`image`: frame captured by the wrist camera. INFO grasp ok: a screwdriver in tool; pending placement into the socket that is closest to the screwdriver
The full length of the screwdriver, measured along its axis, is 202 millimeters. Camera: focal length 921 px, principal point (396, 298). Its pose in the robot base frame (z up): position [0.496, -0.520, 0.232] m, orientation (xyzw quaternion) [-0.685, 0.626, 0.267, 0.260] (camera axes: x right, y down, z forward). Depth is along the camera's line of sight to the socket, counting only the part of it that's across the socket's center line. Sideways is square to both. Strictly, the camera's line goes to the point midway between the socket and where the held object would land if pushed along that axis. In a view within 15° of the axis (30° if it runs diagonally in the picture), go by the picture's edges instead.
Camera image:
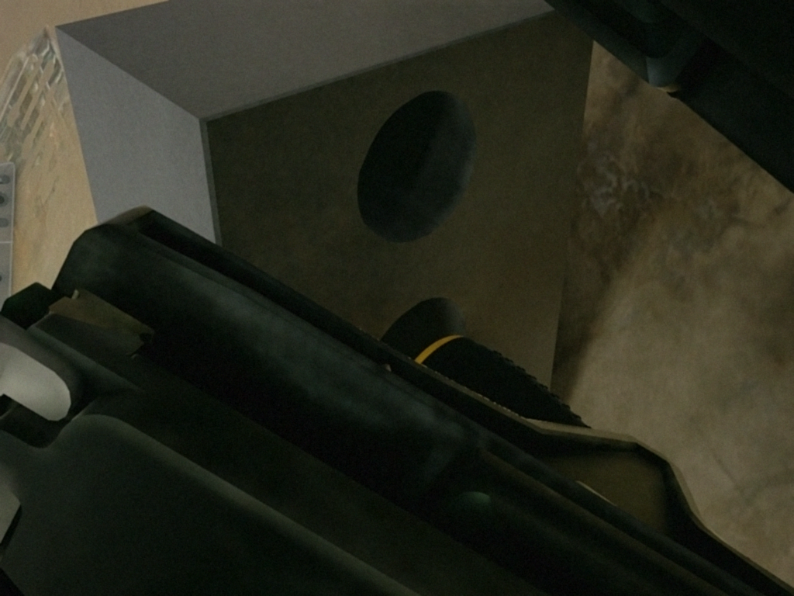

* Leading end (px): (425, 363)
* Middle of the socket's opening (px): (418, 359)
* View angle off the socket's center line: 55 deg
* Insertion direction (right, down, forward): [-0.64, -0.45, 0.63]
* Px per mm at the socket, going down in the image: 4.4
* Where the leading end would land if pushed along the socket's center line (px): (419, 358)
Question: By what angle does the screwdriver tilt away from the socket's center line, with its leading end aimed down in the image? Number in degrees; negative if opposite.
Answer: -7
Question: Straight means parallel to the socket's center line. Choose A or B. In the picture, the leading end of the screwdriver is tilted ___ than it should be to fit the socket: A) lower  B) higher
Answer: B
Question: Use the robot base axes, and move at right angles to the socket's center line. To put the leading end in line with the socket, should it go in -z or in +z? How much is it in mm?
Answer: +z, 0.3 mm
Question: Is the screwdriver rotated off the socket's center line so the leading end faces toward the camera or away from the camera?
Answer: Toward
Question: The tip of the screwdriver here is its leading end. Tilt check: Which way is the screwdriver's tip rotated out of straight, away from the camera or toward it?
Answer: The tip is rotated 10° toward the camera.
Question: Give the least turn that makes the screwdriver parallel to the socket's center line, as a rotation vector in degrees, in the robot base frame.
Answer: [-6, 2, 10]
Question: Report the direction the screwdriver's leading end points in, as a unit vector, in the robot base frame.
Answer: [0.53, 0.84, 0.11]
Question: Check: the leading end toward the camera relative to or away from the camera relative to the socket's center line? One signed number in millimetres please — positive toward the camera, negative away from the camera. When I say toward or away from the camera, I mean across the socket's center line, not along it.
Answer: -0.2
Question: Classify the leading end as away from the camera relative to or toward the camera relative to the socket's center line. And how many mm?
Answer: Away, 0.2 mm
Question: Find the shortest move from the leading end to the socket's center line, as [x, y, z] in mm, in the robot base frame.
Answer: [-0.1, 0.1, 0.3]
